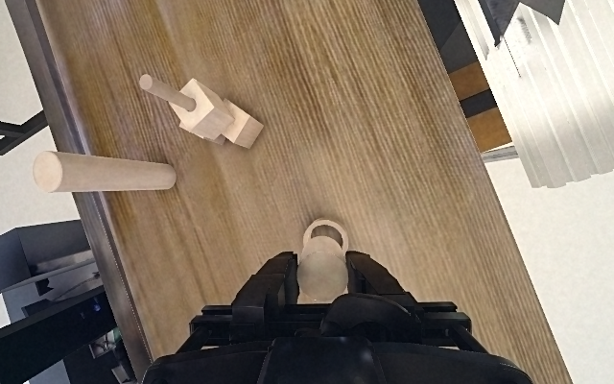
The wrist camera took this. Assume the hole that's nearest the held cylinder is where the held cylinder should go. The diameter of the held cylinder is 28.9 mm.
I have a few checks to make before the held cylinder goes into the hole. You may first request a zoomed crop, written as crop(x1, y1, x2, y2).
crop(270, 190, 370, 290)
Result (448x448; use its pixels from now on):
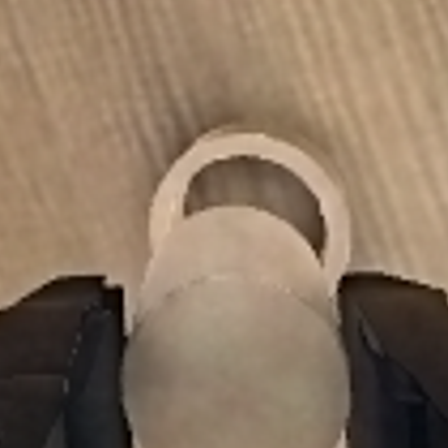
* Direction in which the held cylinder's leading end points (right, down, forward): [0.08, -0.05, 1.00]
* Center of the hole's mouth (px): (247,235)
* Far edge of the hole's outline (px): (221,307)
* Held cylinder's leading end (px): (234,295)
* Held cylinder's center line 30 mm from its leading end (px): (235,388)
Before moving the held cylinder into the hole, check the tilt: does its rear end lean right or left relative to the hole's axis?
Right
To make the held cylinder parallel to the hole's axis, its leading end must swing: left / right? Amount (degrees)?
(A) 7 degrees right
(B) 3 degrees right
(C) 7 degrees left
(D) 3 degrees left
A
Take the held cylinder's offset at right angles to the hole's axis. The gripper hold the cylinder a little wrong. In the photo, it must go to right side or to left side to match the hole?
Left side
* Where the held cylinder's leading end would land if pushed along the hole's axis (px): (257,227)
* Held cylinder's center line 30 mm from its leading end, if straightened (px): (203,384)
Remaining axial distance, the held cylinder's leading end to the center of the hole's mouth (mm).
Can't tell exactly at this size: probably 34 to 53 mm. A closer look would settle it.
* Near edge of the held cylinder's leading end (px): (264,210)
